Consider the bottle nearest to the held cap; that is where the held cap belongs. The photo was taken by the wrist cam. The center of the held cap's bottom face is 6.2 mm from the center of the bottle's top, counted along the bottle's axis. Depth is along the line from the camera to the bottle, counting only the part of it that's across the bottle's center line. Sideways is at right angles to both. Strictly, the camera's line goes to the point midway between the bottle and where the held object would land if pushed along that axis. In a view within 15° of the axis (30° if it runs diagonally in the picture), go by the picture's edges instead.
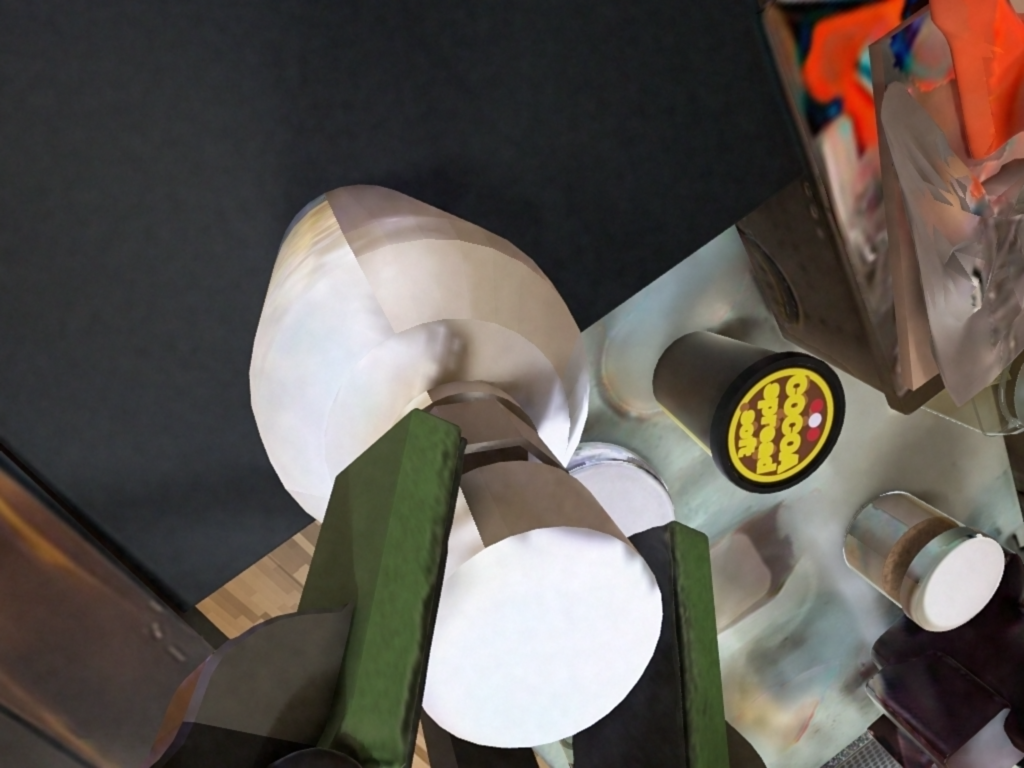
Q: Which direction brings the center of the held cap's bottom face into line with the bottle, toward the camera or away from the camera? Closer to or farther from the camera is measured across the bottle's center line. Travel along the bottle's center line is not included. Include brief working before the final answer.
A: Leading end at (505, 560), bottle at (492, 515)
Gap along the axis ≈ 6.2 mm
Pushed straight on, it lands at (494, 538)
Its miss has a component of 21.0 px away from the camera
Scale that way ≈ 5.23 px/mm
Offset = 21.0 / 5.23 = 4.0 mm
Answer: Toward
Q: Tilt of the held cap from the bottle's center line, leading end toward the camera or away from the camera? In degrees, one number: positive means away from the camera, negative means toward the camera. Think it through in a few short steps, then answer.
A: If it were straight, the held cap would be seen about 38° from end-on
It's seen about 37° from end-on
Its back end leans 38 - 37 = 1° toward the camera, so its leading end points away from the camera
Answer: 1
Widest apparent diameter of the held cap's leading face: 220 px
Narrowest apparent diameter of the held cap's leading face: 179 px
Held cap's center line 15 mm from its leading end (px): (534, 625)
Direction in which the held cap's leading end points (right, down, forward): [-0.26, -0.32, 0.91]
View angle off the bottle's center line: 34°
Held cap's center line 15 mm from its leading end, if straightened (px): (537, 625)
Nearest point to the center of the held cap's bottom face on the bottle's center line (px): (503, 536)
